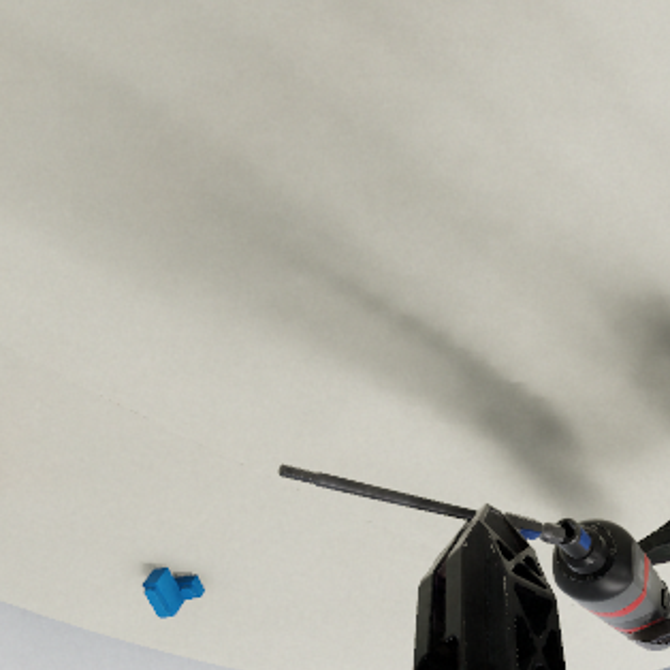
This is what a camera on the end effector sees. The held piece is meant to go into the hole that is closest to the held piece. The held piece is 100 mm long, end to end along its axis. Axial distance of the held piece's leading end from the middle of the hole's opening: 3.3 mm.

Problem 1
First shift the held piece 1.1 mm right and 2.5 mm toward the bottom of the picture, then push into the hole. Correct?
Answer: No. That move goes the wrong way. Swing the held piece's back end 20° right and 7° toward the top of the picture, pivoting on its leading end. Move the held piece 1.1 mm right and 2.5 mm toward the top of the picture. Then slide it straight in.
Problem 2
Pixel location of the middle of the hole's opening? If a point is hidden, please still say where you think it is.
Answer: (565, 531)
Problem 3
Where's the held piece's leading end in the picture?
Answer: (559, 535)
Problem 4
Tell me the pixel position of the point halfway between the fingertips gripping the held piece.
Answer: (483, 515)
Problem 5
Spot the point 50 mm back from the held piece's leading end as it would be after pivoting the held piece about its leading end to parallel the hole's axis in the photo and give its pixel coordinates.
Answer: (496, 473)
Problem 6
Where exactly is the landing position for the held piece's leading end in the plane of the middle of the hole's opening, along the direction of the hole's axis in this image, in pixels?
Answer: (562, 538)
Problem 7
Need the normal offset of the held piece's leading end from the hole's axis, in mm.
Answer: 2.7 mm
